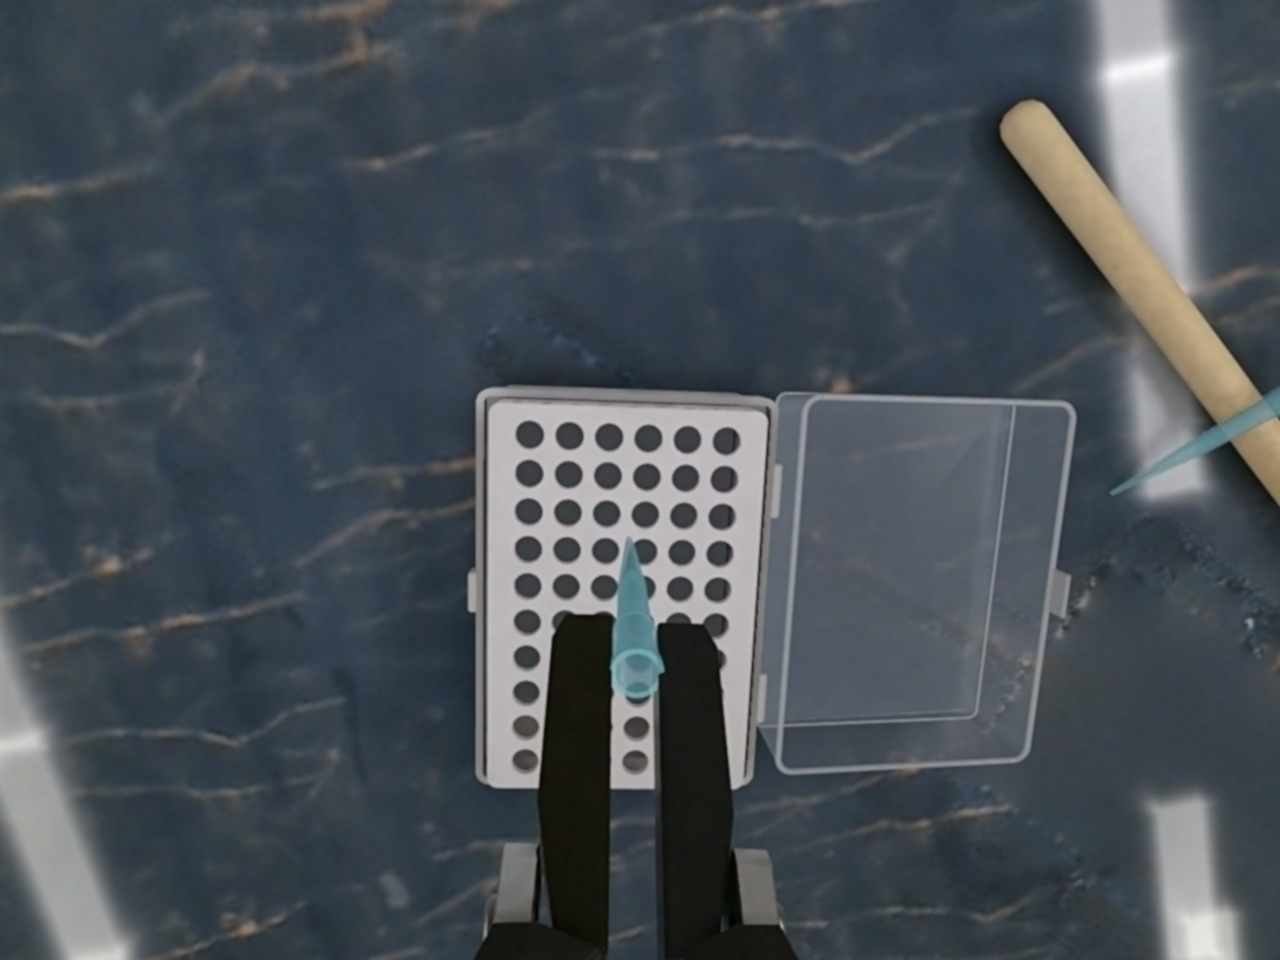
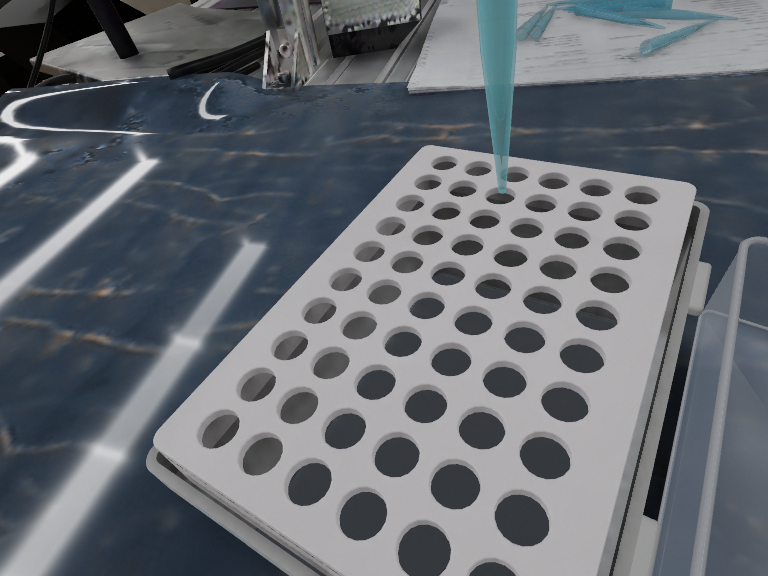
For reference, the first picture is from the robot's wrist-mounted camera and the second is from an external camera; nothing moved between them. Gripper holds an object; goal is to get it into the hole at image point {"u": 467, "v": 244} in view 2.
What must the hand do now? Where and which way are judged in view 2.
Swing the object's rear end 2.5° right and 3.9° to the far side, pivoting on its leading end. Shift the object 8.0 mm left and 4.0 mm to the near side. Then guide it straight in.
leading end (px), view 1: (629, 539)
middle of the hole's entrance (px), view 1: (605, 551)
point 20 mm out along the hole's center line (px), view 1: (606, 573)
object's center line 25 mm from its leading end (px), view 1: (631, 575)
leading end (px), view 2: (502, 191)
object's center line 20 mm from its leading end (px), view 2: (500, 107)
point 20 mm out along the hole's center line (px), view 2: (464, 170)
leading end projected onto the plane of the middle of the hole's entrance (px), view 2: (501, 232)
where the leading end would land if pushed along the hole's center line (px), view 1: (627, 528)
